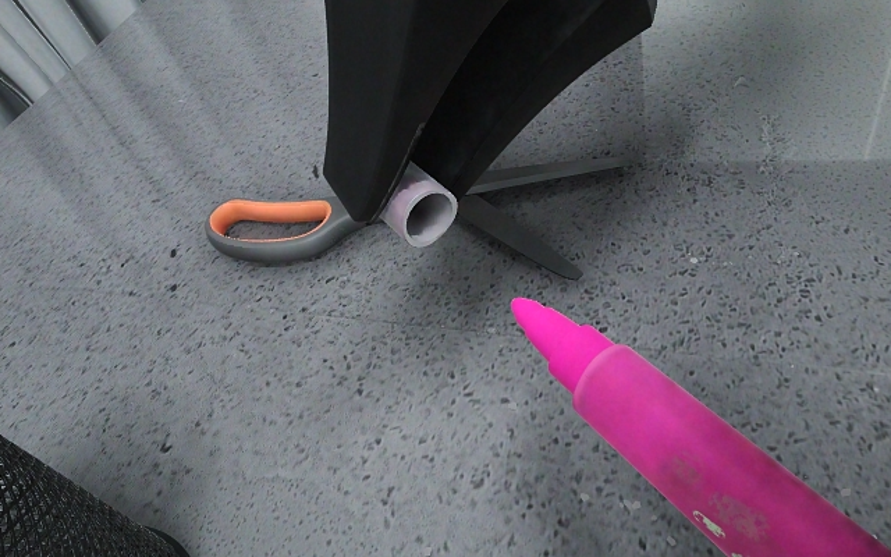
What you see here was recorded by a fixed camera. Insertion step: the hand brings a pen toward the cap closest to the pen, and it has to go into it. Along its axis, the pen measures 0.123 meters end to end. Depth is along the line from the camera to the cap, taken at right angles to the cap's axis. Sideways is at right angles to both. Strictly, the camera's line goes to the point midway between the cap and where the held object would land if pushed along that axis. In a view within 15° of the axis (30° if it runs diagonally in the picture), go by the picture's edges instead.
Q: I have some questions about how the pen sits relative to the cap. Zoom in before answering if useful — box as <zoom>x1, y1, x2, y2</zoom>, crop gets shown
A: <zoom>380, 140, 680, 440</zoom>
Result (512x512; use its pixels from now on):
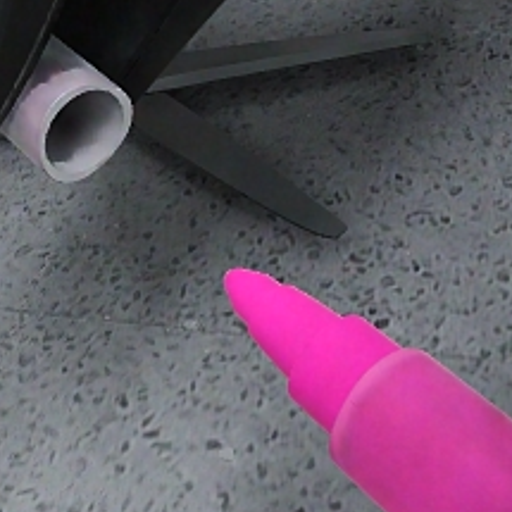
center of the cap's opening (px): [84, 132]
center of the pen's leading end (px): [229, 274]
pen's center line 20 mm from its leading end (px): [347, 375]
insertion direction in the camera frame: [-0.57, -0.53, 0.63]
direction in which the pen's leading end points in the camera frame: [-0.56, -0.51, 0.66]
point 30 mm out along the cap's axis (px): [228, 255]
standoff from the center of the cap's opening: 30.0 mm
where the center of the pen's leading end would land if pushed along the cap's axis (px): [87, 150]
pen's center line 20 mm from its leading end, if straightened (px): [348, 379]

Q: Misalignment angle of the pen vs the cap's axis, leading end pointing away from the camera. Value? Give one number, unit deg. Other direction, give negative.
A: 2

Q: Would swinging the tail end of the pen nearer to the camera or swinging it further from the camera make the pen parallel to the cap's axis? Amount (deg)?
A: 2° further

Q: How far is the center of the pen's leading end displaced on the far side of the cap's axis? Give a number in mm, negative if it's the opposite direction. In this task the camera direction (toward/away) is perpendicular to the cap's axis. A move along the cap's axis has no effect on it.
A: 2.8

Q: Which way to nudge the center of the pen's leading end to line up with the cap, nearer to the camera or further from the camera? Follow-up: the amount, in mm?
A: 2.8 mm nearer
